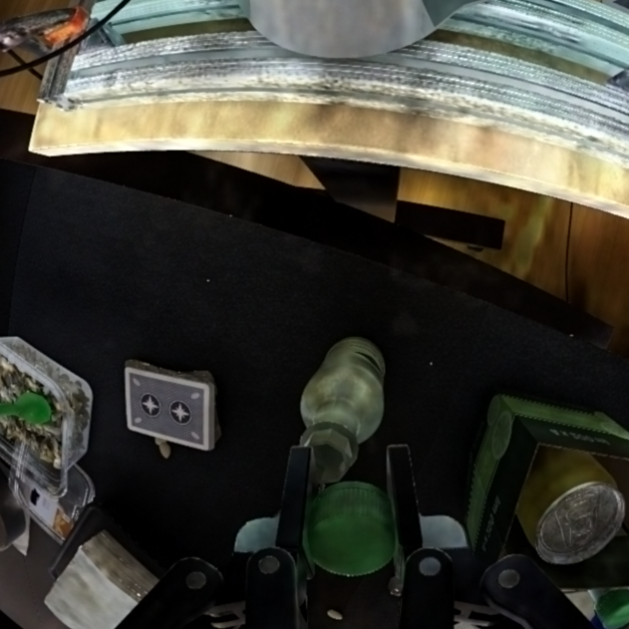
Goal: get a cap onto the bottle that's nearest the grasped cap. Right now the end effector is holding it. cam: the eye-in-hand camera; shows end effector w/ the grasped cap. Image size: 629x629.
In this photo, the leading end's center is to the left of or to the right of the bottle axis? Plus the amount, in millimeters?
right, 14.3 mm

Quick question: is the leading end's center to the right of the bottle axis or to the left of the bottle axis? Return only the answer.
right

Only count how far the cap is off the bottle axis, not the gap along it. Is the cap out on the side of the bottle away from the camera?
No

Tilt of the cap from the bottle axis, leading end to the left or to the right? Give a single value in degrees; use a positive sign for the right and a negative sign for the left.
-4.2

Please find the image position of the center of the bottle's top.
(323, 462)

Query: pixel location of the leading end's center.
(352, 514)

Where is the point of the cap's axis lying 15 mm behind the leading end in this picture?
(351, 546)

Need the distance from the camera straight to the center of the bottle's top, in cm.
16.8 cm

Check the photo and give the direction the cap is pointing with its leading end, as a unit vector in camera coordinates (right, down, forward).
[0.06, -0.18, 0.98]

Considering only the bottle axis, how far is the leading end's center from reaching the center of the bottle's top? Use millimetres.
41.2 mm

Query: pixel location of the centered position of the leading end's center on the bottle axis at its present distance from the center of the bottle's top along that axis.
(304, 521)

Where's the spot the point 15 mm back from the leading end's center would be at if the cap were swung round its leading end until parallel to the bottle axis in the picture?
(347, 544)

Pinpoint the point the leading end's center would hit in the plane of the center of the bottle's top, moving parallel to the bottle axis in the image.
(361, 455)
